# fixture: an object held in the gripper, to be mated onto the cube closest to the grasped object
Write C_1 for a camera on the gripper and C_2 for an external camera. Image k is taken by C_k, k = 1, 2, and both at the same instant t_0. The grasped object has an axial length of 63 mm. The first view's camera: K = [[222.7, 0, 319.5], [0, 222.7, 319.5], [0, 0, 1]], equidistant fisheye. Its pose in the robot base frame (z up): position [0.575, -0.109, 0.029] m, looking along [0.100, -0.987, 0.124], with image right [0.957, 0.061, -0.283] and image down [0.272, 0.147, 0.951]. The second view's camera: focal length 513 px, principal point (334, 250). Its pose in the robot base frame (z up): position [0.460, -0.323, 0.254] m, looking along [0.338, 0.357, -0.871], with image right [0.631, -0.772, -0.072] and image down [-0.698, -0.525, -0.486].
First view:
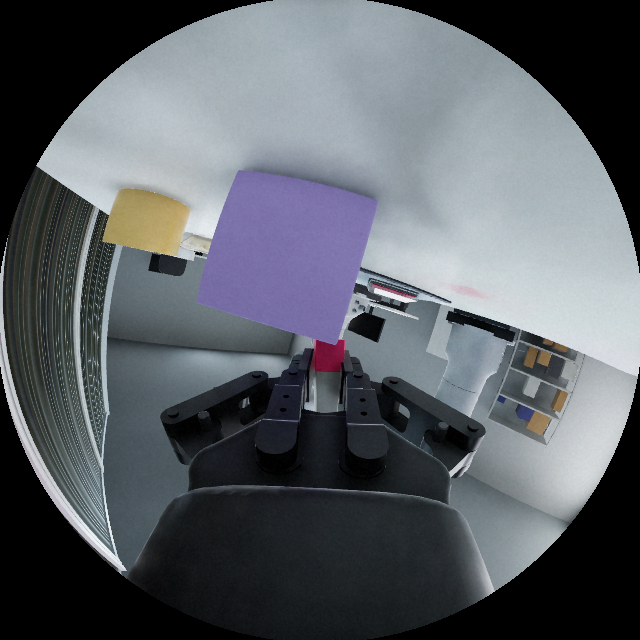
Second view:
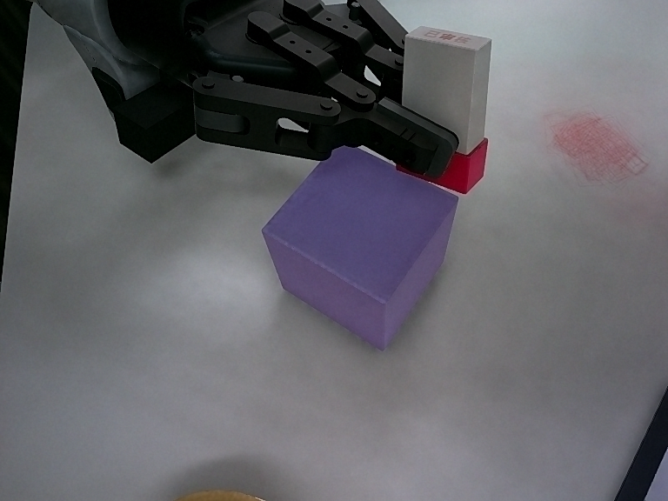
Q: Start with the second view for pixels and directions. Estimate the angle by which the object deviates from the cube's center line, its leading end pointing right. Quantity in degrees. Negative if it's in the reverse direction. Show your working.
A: Leading end at (438, 172)
50 mm back along its center line: (445, 69)
If it were straight, that would be at (452, 92)
The difference has a component of 7.0 px left
At about 2.58 px/mm, that's 7.0 / 2.58 = 2.7 mm
Its tail end leans asin(2.7 / 50) = 3° that way, so its leading end points right
Final answer: +3

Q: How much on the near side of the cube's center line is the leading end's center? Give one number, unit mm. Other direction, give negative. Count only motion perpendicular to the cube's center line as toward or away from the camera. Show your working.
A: The second view: leading end at (438, 172), cube at (360, 213)
The first view: leading end at (327, 338), cube at (276, 314)
Let g be the gap along the axis, d the offset away from the second view's camera, and s the offset to the right in the second view
s ≈ 35.6 mm
In the second view it looks 17.0 mm out along the axis: 0.55 g + 0.83 d - 0.11 s = 17.0
In the first view it looks 6.7 mm out along the axis: 0.99 g + 0.1 d - 0.12 s = 6.7
Solving: g = 9.1 mm, d = 19.1 mm
Final answer: -19.1

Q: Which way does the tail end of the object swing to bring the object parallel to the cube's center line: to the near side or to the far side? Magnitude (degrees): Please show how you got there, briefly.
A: If it were straight, the object would be seen about 38° from end-on
It's seen about 56° from end-on
Its tail end leans 56 - 38 = 18° to the far side, so its leading end points to the near side
Final answer: 18° to the near side

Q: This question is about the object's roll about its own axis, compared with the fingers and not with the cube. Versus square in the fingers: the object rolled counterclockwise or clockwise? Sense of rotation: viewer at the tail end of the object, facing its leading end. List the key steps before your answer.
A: Across its leading end, its midline runs from (405, 161) to (475, 185)
Square in the fingers, that would run from (403, 163) to (476, 183)
So it's rolled about 6° clockwise
Final answer: clockwise

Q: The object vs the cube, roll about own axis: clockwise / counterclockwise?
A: clockwise

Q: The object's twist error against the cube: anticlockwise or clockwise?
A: The twist error is clockwise.
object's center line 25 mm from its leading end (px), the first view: (325, 374)
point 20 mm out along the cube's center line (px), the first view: (268, 347)
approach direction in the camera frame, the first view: [0.28, -0.95, -0.12]
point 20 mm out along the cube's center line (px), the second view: (359, 188)
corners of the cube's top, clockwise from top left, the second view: (339, 137), (460, 196), (384, 305), (259, 230)
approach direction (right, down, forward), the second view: [0.07, 0.49, 0.87]
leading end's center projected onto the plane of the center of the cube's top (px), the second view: (436, 184)
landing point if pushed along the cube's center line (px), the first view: (331, 325)

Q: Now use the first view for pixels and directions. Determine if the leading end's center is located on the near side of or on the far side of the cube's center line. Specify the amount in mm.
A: 21.2 mm to the far side

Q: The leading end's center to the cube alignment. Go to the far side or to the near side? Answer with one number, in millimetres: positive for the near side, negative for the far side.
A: +21.2

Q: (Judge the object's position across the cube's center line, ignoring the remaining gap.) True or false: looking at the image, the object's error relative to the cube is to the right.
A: True

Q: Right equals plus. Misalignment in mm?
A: 34.4 mm
